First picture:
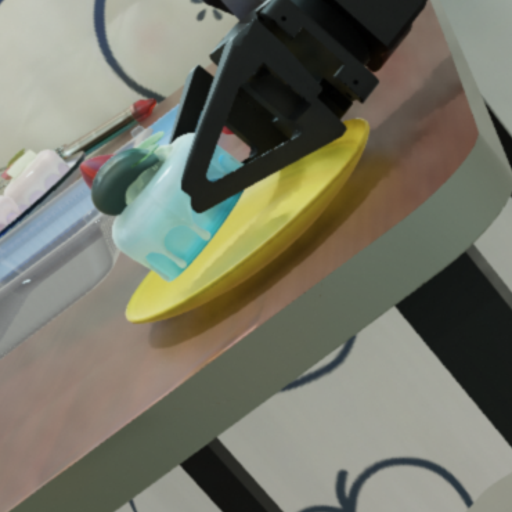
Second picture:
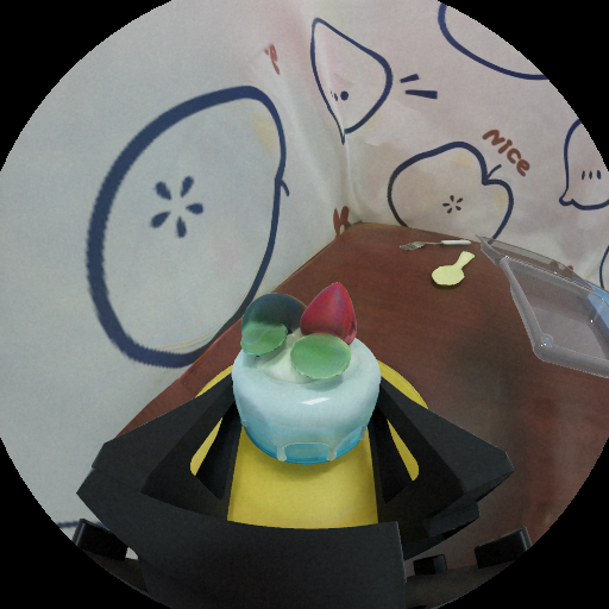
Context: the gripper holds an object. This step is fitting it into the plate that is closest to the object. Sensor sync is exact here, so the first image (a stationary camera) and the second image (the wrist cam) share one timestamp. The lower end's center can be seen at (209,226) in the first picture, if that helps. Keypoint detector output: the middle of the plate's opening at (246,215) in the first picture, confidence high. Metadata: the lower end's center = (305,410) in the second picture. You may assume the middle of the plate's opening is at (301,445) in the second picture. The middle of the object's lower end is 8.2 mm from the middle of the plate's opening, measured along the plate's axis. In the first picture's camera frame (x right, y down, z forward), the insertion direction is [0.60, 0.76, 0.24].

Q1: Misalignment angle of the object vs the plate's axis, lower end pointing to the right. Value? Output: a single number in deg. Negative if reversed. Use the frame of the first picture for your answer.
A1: +13
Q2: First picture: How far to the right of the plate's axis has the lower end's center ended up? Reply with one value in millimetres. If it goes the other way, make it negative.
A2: -17.0
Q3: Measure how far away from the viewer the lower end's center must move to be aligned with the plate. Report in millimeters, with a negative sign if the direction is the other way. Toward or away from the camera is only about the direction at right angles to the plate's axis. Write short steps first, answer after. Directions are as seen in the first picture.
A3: The first picture: lower end at (209,226), plate at (246,215)
The second picture: lower end at (305,410), plate at (301,445)
Let g be the gap along the axis, d the offset away from the first picture's camera, and s the offset to the right in the first picture
s ≈ -17.0 mm
In the first picture it looks 7.7 mm out along the axis: 0.98 g + 0.19 d = 7.7
In the second picture it looks 5.9 mm across the axis (right is positive): 0.9 d - 0.44 s = 5.9
Solving: g = 8.2 mm, d = -1.8 mm
So: +1.8
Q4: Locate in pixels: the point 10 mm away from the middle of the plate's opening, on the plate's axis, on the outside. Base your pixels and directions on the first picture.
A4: (233,200)
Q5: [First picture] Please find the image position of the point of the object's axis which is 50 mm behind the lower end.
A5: (124,164)
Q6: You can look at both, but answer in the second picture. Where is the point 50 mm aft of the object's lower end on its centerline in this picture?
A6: (307,326)
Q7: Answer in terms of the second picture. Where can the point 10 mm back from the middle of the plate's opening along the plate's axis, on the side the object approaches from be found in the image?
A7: (300,438)
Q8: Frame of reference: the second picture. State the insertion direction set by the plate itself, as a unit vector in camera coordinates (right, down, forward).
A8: [0.07, 0.82, 0.57]
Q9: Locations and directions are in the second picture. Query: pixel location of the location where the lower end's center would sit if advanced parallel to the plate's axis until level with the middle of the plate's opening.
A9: (306,417)
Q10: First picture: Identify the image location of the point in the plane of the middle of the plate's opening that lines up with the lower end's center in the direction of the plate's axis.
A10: (219,238)
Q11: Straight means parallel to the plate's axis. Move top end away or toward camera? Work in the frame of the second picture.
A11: toward
